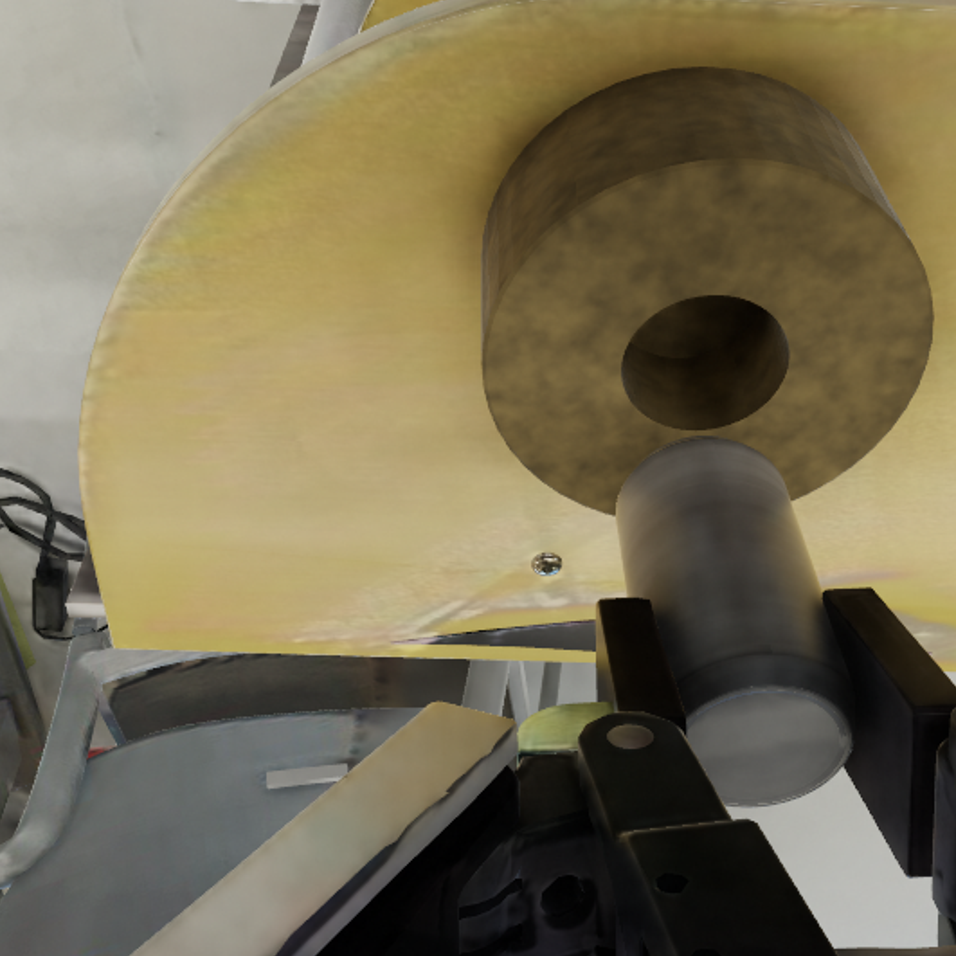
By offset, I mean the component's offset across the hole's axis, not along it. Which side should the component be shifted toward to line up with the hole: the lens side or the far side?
the lens side

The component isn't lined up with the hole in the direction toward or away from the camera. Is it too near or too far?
Too far

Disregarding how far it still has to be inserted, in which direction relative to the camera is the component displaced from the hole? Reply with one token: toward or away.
away

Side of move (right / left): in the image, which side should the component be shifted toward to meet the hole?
Right

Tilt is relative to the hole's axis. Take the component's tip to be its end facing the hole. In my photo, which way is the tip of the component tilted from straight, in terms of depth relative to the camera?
Away from the camera

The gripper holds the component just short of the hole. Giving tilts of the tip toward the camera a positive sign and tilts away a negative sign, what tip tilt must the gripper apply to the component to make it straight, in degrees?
+4.6°
